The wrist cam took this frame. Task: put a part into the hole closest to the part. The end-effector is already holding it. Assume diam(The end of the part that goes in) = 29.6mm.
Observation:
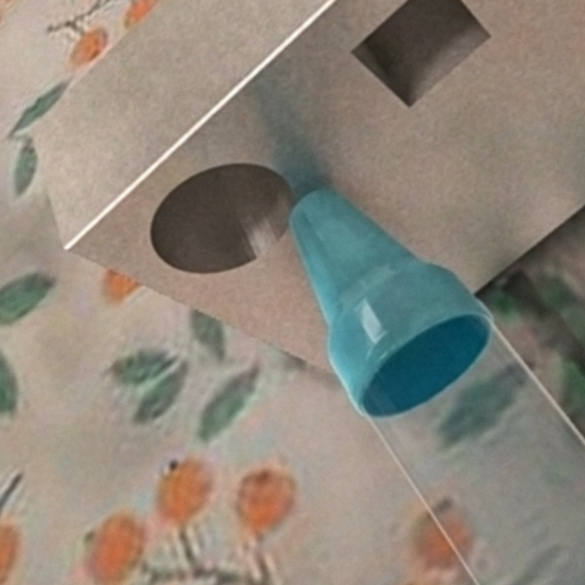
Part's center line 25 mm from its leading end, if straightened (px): (357, 290)
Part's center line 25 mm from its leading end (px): (372, 290)

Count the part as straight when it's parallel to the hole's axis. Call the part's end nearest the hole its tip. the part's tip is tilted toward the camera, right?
yes
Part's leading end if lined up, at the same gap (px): (229, 232)
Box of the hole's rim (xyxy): [150, 163, 293, 273]
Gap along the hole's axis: 3.7 mm
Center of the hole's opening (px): (224, 221)

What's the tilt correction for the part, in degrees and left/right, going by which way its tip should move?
7° right
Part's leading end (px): (313, 207)

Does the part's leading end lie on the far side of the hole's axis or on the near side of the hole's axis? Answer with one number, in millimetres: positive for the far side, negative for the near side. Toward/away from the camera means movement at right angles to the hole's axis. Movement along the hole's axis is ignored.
+4.1

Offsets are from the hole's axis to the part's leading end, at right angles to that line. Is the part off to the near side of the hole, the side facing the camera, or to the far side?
far
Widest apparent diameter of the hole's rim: 149 px
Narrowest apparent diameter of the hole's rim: 102 px
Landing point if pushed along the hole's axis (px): (307, 196)
